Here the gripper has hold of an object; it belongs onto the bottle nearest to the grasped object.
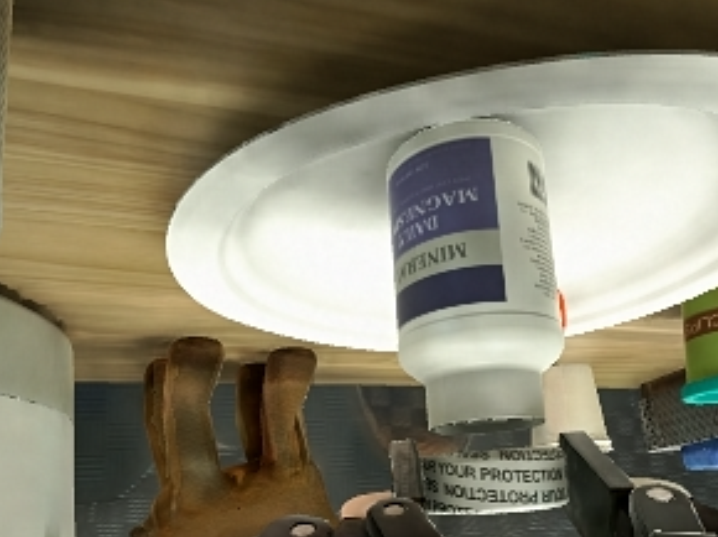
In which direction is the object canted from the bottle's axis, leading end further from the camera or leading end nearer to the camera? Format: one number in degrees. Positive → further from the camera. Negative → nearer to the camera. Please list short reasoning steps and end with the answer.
If it were straight, the object would be seen about 85° from end-on
It's seen about 89° from end-on
Its tail end leans 89 - 85 = 4° further from the camera, so its leading end points nearer to the camera
Final answer: -4
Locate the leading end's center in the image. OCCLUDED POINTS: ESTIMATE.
(488, 451)
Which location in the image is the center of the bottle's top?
(486, 427)
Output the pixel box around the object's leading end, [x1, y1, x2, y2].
[418, 445, 562, 456]
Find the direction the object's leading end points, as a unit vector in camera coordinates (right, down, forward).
[-0.08, -0.99, 0.11]
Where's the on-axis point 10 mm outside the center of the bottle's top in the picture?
(489, 463)
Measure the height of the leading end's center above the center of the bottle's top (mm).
6.6
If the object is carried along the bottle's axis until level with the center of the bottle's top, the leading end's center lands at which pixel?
(486, 427)
